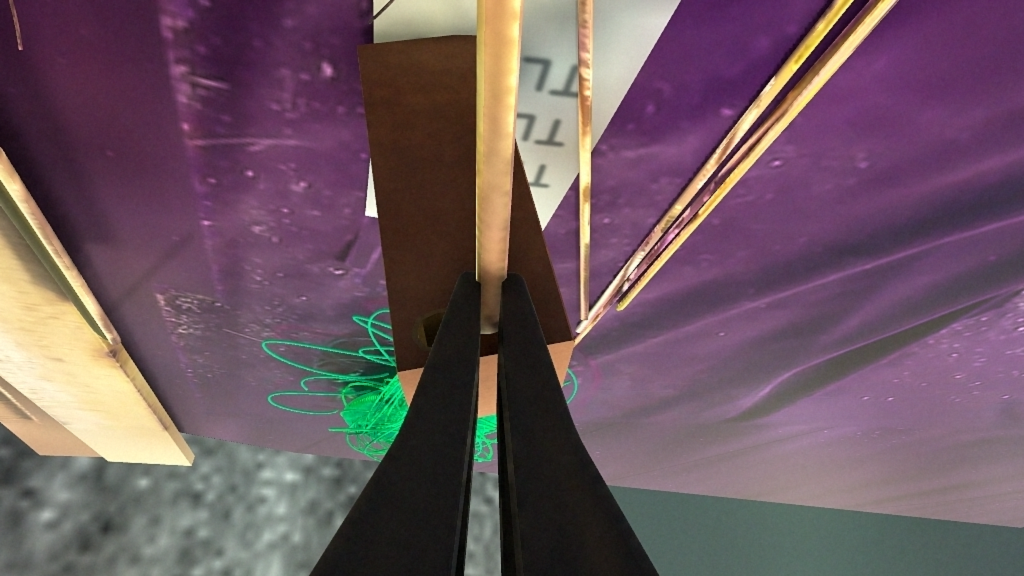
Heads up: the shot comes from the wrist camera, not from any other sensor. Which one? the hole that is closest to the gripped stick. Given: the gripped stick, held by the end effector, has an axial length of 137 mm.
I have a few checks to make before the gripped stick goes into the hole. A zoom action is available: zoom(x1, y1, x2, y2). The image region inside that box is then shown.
zoom(390, 210, 610, 430)
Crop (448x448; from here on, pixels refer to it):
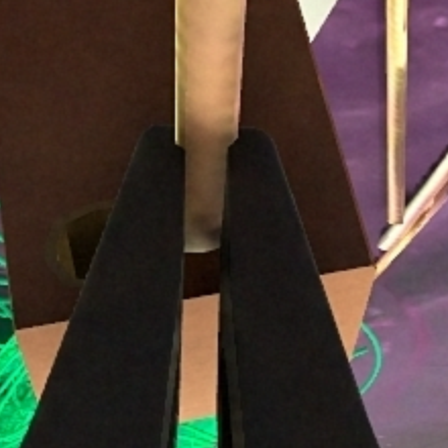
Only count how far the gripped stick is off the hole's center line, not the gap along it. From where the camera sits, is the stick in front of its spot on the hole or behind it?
in front
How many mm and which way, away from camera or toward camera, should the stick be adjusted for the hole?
2 mm away from the camera.
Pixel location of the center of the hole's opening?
(109, 243)
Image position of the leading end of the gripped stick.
(203, 238)
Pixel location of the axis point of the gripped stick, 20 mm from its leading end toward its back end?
(207, 119)
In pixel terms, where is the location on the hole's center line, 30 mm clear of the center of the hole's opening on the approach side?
(81, 52)
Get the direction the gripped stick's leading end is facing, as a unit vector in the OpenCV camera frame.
[-0.05, 0.50, 0.87]
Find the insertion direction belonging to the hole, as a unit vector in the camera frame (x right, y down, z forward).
[-0.03, 0.51, 0.86]
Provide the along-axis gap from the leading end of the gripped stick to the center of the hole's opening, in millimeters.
4
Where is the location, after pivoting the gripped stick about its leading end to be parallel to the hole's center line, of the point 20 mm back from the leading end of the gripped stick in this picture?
(203, 116)
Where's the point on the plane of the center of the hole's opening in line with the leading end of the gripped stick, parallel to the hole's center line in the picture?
(203, 256)
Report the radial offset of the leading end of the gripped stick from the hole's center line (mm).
9
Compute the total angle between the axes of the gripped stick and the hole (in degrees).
1.0
